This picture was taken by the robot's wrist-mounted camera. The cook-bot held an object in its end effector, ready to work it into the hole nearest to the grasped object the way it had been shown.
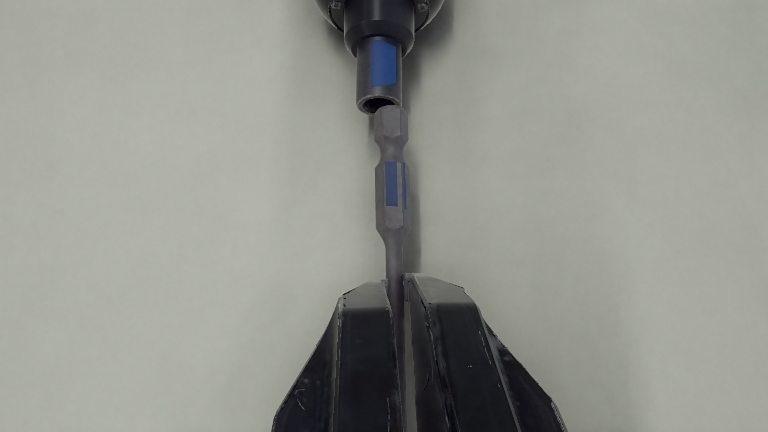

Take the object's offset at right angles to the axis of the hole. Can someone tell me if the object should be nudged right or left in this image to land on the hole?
It should be nudged left.
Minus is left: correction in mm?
-3 mm
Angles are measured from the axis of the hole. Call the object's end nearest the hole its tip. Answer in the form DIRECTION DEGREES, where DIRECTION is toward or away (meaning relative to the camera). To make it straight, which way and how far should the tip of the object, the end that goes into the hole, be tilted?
away 4
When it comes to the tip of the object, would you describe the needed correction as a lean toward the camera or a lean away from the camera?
Away
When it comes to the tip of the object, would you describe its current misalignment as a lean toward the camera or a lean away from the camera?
Toward
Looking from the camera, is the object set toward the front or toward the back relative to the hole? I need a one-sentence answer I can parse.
It is set toward the front.
